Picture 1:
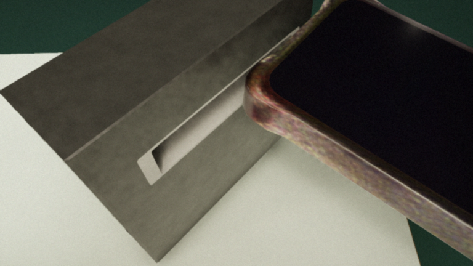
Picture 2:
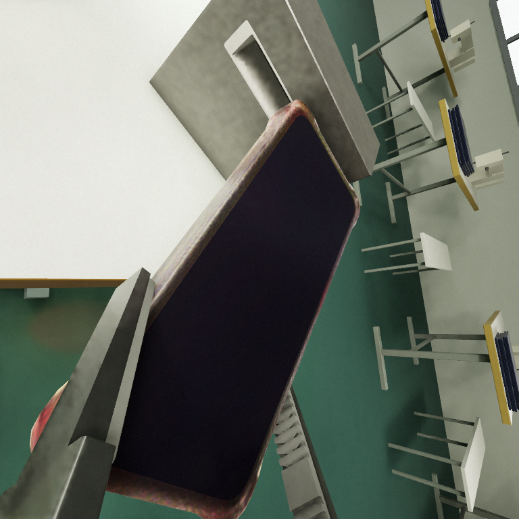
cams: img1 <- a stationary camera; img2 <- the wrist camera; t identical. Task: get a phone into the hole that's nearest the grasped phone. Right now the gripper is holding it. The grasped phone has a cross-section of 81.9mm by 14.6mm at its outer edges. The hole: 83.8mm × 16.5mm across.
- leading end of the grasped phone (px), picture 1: [291, 39]
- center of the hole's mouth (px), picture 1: [231, 99]
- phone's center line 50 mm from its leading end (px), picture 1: [398, 99]
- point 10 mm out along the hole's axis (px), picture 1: [249, 110]
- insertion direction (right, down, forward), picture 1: [-0.74, -0.51, 0.44]
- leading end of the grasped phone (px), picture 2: [325, 159]
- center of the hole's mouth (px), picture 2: [283, 115]
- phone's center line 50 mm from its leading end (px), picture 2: [295, 215]
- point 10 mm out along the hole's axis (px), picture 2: [277, 122]
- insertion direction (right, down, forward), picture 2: [0.38, -0.71, 0.59]
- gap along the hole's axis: 5.3 mm
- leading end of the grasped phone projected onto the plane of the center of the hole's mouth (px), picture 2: [328, 154]
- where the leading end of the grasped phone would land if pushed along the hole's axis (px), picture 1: [281, 35]
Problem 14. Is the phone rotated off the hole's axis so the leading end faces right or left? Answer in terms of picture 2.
right
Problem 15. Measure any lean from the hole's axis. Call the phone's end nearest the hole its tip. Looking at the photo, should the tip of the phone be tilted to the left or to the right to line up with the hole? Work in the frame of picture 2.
To the left.
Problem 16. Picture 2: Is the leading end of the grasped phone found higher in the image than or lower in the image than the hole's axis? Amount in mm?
lower, 18.7 mm
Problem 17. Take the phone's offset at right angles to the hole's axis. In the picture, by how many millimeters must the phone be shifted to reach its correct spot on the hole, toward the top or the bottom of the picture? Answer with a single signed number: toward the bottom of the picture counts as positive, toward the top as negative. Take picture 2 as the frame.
-18.7 mm
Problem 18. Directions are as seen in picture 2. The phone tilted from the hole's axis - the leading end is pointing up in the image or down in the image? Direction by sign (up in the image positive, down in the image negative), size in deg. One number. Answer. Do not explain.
+8
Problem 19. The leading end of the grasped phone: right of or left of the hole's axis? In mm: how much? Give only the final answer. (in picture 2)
right, 30.8 mm
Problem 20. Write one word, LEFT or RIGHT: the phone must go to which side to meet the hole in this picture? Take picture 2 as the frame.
LEFT
